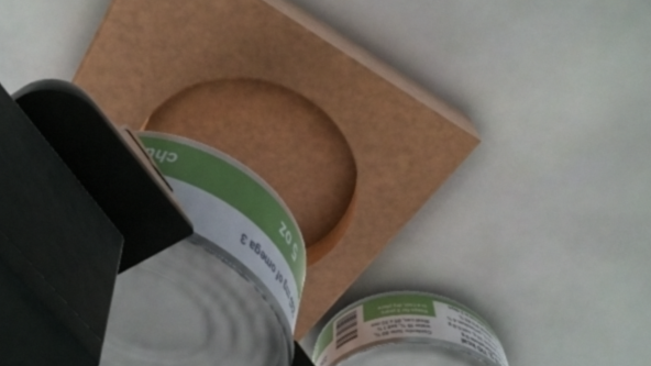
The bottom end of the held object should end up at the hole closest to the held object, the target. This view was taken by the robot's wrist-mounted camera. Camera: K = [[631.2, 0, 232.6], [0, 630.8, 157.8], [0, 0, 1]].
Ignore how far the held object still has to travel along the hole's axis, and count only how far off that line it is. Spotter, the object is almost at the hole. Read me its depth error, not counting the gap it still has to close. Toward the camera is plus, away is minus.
+1 mm
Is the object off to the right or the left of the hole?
It's off to the left.
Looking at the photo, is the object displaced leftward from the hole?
Yes
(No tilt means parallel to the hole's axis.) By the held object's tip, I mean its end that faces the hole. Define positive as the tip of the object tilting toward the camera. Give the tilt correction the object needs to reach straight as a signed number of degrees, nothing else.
-14.7
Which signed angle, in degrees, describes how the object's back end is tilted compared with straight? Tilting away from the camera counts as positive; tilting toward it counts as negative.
+14.7°
